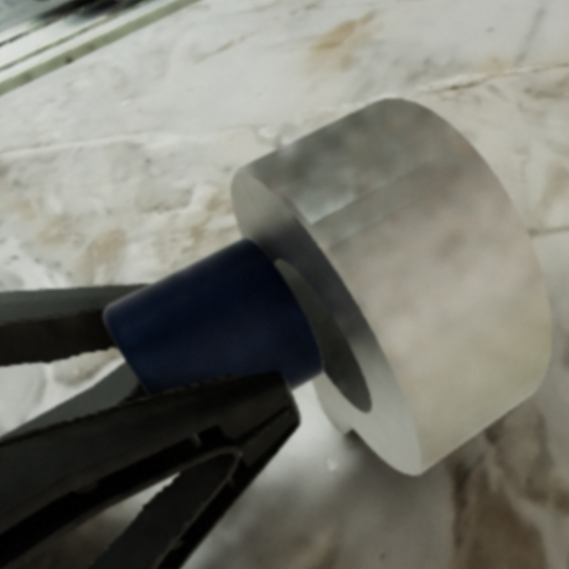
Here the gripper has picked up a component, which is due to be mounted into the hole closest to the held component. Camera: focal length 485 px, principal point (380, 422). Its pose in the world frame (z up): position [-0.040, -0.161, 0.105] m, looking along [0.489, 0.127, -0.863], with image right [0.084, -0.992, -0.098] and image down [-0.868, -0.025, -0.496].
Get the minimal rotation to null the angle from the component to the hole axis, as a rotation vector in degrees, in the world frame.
[-1, -1, 0]
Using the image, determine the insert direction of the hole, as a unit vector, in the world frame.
[0.64, -0.76, 0.00]
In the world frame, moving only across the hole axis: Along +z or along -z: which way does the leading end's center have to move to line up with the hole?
+z
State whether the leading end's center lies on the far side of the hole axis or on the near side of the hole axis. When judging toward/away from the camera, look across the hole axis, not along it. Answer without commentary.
far side
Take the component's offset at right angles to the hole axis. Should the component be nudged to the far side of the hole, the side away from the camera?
No
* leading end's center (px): (283, 309)
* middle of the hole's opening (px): (321, 340)
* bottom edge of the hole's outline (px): (364, 413)
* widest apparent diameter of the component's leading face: 156 px
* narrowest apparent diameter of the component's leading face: 30 px
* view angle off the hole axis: 78°
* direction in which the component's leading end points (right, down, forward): [0.81, -0.53, 0.24]
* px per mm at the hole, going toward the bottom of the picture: 6.4
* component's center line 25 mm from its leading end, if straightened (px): (153, 383)
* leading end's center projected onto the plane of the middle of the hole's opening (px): (287, 306)
